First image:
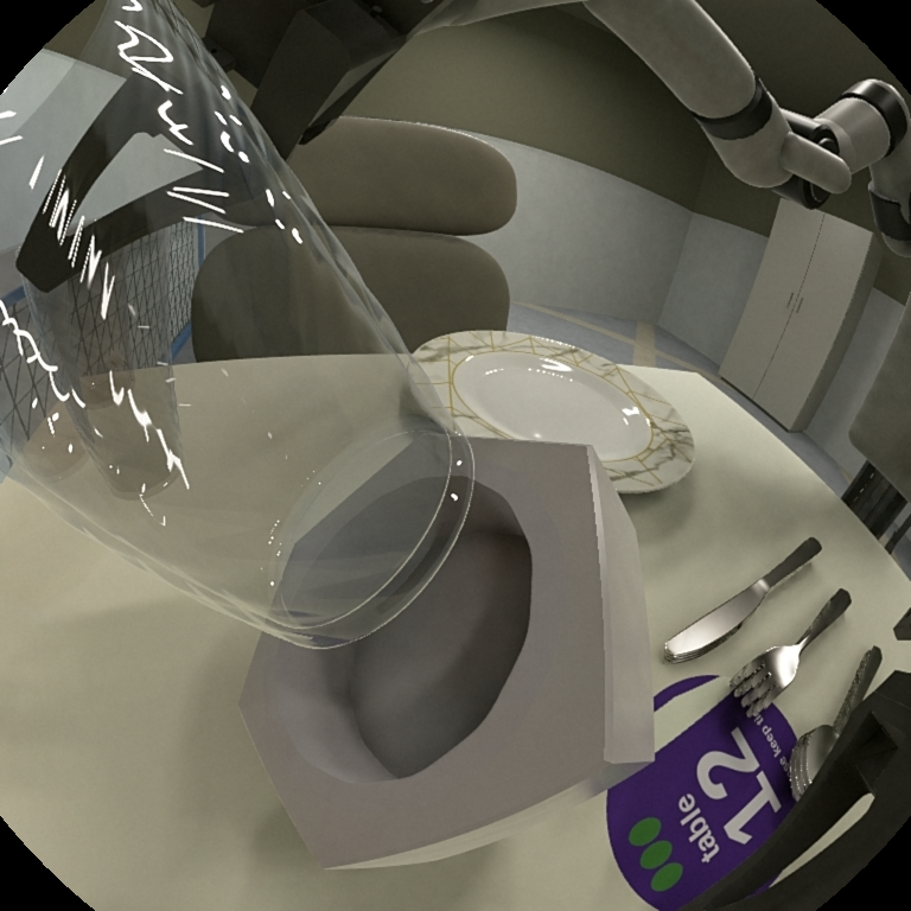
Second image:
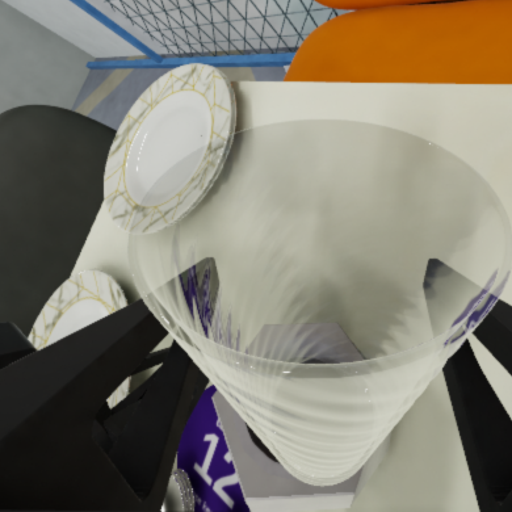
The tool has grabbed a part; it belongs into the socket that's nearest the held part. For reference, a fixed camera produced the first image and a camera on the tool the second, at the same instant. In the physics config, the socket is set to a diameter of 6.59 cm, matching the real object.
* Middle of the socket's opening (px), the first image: (375, 612)
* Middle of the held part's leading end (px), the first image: (359, 522)
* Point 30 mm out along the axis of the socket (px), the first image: (246, 529)
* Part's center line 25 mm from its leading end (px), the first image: (271, 445)
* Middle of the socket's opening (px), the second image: (300, 393)
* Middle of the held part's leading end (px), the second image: (322, 414)
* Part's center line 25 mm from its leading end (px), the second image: (322, 395)
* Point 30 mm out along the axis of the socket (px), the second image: (299, 368)
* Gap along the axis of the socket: 7.3 mm
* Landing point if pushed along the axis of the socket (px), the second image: (322, 419)
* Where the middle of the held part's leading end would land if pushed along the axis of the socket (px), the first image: (382, 540)
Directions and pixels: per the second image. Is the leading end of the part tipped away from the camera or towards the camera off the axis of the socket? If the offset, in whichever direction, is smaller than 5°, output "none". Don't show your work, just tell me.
none
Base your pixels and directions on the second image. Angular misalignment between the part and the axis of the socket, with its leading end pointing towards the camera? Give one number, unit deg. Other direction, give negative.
-1
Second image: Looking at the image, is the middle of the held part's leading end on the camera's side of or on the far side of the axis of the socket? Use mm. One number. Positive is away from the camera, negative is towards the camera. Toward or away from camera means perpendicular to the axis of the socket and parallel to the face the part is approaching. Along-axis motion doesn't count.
-13.3
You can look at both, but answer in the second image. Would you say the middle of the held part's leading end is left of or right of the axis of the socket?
Right
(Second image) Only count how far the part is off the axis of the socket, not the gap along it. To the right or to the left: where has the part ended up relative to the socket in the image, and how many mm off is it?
To the right, 12.1 mm
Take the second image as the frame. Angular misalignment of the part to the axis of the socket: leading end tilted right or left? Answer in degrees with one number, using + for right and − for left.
1
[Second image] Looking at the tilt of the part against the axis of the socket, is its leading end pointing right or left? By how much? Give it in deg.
1° right
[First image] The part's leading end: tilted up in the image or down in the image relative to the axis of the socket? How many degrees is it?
1° down
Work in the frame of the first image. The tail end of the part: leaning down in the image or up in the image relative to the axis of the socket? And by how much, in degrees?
1° up
